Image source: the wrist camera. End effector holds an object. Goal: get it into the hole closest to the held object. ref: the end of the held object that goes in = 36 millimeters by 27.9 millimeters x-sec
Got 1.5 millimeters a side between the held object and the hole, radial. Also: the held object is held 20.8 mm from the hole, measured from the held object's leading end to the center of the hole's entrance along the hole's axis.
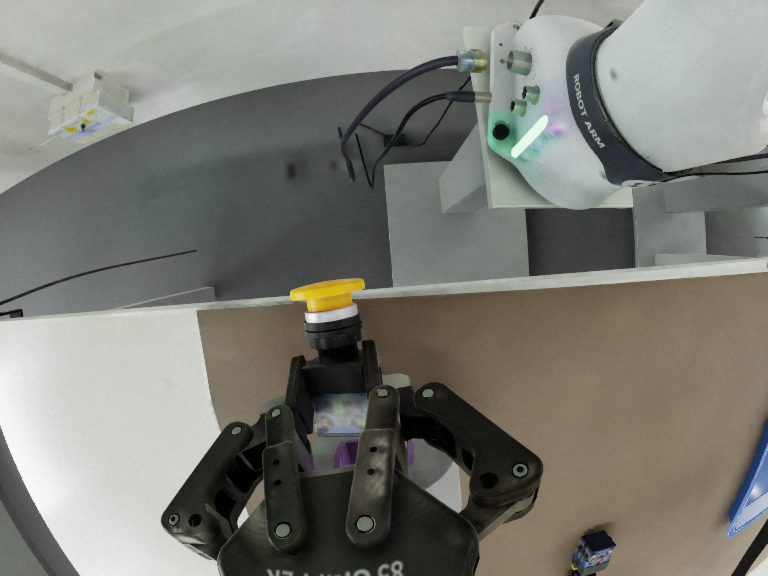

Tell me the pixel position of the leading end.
(352, 424)
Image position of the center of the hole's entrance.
(373, 452)
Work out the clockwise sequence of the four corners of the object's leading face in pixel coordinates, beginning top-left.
(331, 414), (388, 412), (377, 436), (313, 436)
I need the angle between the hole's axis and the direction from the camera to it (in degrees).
58
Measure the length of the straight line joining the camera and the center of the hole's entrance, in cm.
20.3 cm
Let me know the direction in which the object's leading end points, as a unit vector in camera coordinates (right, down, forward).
[0.15, 0.99, 0.08]
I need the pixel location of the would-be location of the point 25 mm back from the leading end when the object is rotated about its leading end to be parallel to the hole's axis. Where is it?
(343, 383)
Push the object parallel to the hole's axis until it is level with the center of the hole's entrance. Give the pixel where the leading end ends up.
(359, 455)
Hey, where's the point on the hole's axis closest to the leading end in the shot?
(366, 421)
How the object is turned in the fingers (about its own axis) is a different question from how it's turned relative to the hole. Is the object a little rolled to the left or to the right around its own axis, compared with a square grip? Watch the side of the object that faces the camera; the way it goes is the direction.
left
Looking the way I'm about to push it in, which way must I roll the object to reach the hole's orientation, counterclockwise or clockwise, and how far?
Counterclockwise, 13°.
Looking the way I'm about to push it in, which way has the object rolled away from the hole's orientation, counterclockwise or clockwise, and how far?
Clockwise, 13°.
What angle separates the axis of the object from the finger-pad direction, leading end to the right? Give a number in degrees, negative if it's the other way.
-5
